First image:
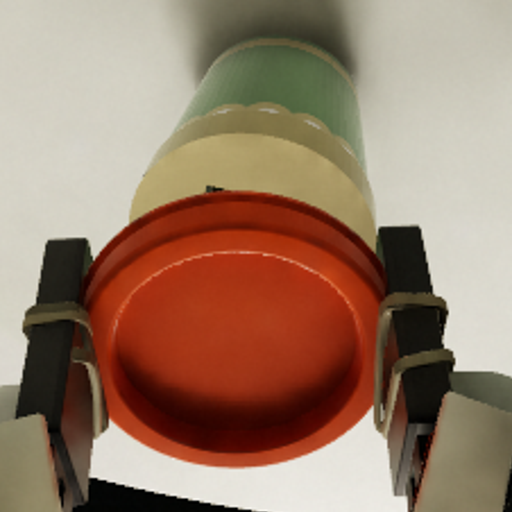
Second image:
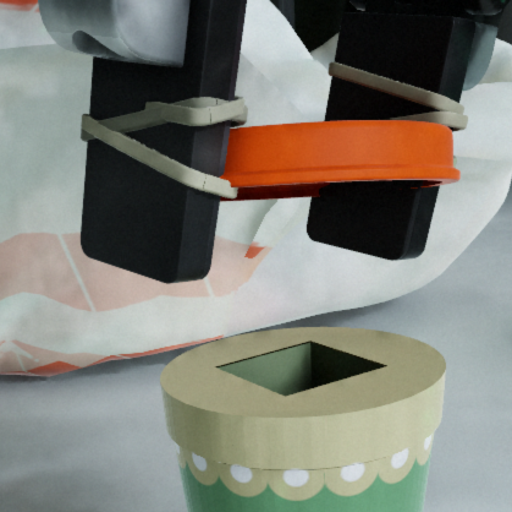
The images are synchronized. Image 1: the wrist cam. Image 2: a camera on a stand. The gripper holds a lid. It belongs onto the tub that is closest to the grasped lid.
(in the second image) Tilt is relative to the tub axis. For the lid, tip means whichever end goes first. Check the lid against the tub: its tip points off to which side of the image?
Left
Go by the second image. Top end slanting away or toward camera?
away
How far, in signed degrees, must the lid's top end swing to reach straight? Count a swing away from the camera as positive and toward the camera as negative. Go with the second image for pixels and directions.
-11°
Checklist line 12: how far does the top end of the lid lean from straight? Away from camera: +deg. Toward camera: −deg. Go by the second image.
11°
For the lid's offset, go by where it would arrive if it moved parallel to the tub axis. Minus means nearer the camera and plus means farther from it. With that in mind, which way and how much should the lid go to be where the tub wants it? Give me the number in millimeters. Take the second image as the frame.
-3.0 mm
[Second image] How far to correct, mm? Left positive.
-1.4 mm
